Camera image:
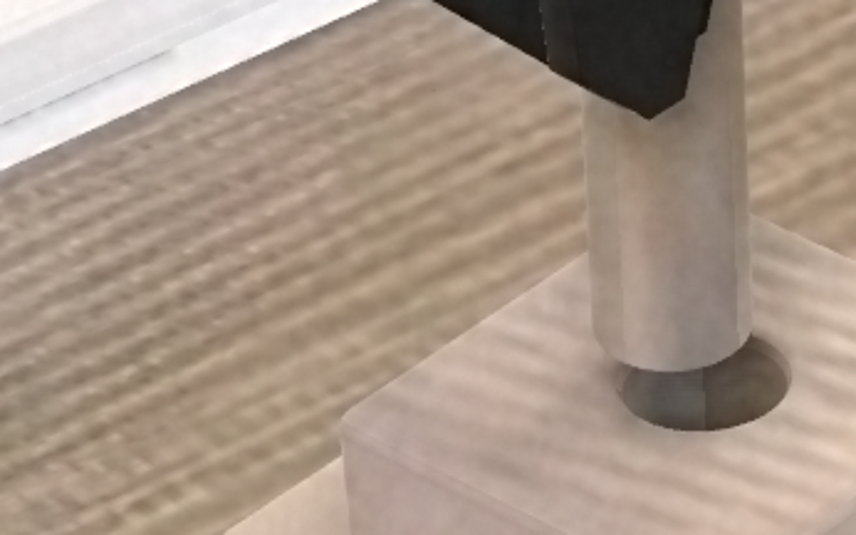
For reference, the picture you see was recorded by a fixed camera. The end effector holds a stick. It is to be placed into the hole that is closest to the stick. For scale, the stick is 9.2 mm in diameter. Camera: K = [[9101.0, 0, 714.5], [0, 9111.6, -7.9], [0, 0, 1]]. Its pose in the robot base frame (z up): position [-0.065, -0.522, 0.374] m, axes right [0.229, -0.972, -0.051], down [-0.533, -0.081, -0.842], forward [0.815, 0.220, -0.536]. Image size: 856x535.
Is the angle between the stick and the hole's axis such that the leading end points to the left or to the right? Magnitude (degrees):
left, 1 deg
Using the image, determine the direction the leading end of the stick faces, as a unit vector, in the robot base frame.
[0.01, 0.02, -1.00]
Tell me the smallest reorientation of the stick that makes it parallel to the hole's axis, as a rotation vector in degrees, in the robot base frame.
[-1, 1, 0]
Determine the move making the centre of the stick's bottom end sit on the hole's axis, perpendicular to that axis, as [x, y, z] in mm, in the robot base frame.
[0.3, -1.5, 0.0]
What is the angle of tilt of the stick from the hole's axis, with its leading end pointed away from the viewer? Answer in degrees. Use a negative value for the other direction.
1
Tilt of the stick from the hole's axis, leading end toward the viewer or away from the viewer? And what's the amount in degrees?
away, 1 deg
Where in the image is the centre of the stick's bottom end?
(673, 328)
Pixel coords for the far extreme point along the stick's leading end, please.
(670, 281)
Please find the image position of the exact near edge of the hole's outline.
(707, 425)
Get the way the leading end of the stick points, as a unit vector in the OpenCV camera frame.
[0.03, 0.83, 0.55]
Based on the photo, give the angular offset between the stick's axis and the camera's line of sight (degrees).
55 deg
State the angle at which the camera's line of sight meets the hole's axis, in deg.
55 deg
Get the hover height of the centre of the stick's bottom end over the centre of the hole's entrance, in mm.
3.4 mm
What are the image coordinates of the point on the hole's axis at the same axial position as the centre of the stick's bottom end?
(700, 327)
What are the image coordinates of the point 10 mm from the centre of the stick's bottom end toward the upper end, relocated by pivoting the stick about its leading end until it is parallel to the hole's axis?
(663, 181)
